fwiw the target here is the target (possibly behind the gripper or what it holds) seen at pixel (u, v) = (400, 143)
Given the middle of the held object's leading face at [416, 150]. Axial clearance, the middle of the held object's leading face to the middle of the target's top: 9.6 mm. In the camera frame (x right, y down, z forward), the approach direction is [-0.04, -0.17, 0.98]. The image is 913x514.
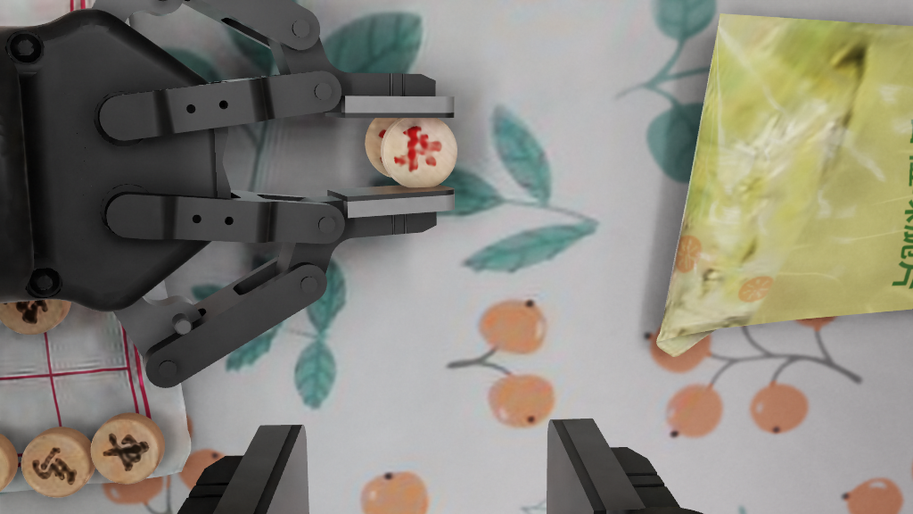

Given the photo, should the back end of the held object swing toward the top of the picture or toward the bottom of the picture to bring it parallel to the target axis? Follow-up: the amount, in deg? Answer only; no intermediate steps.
0°
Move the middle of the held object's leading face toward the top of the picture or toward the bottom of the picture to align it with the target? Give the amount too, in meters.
0.002 m up
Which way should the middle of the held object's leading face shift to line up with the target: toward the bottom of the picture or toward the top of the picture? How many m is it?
0.002 m up
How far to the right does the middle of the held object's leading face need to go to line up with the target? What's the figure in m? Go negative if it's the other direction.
-0.006
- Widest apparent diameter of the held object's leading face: 74 px
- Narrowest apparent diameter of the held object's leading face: 72 px
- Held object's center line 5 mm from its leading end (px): [419, 151]
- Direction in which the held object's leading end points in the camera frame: [-0.19, -0.17, 0.97]
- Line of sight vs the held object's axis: 10°
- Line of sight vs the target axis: 3°
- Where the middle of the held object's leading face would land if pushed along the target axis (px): [416, 148]
